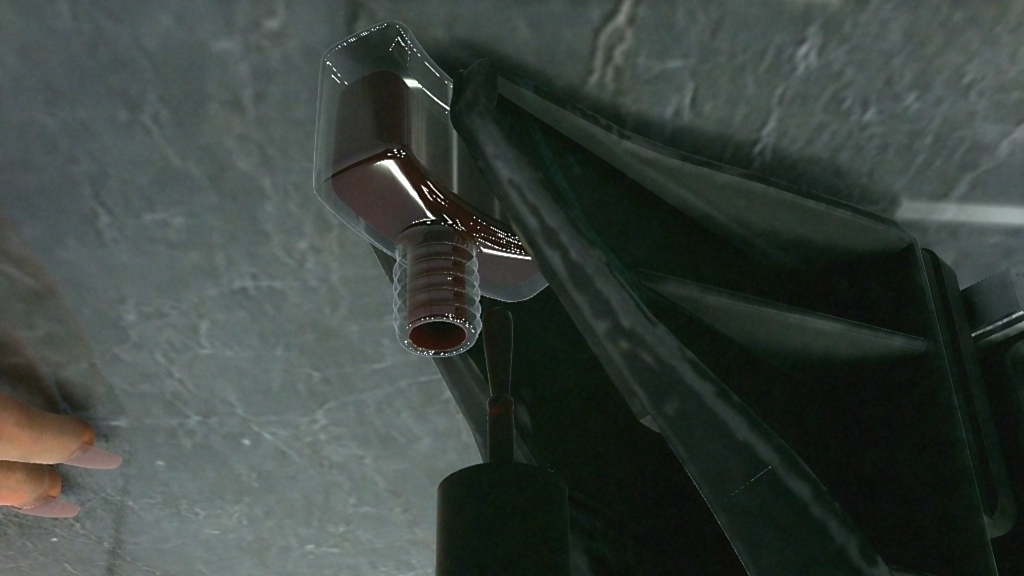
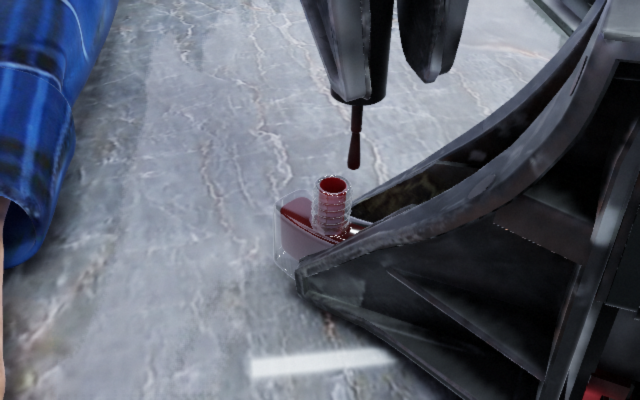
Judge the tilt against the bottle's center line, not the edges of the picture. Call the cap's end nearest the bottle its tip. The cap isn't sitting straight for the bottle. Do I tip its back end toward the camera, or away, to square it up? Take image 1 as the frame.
Away
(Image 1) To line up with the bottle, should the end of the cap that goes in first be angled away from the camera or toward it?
toward
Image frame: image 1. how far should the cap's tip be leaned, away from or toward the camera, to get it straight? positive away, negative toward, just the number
-2°
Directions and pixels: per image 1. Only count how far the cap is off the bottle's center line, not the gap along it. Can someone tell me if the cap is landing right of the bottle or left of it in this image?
It's landing right of it.
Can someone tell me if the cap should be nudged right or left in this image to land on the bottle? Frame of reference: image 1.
It should be nudged left.
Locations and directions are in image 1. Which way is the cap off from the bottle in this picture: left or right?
right
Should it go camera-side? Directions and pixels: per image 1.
No.
